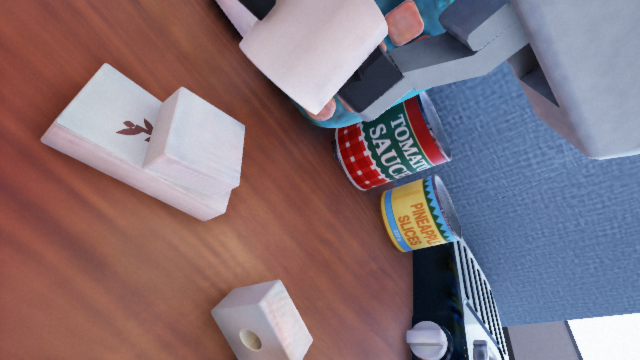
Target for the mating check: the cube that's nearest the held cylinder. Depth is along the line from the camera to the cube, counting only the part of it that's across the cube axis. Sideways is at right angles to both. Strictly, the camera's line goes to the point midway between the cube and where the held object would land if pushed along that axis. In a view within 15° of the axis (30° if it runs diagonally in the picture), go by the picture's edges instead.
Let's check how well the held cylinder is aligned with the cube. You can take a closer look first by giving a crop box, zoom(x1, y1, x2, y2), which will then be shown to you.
zoom(50, 0, 410, 360)
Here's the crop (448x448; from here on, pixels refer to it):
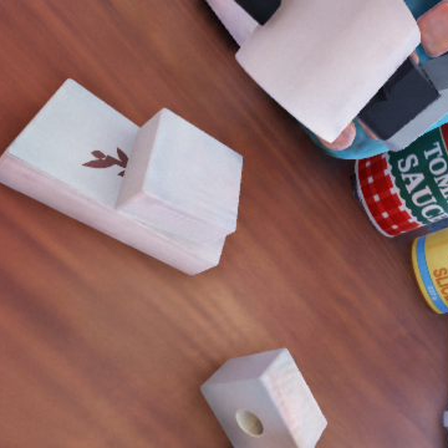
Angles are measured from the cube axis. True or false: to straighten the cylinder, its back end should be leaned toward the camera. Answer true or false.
true
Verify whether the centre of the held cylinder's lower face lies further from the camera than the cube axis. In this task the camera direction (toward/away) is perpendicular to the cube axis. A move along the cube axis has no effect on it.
no
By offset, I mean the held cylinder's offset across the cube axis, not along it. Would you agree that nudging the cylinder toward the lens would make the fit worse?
Yes
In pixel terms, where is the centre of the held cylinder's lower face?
[285, 101]
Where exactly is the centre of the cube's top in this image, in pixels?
[201, 170]
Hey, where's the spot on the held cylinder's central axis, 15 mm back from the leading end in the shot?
[328, 49]
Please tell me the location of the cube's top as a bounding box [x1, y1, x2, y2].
[141, 104, 244, 232]
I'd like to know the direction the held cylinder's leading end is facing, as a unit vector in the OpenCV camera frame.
[-0.67, 0.70, 0.24]
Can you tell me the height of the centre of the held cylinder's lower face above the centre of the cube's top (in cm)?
3.82
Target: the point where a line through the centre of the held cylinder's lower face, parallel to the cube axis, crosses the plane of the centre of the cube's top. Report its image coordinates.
[190, 166]
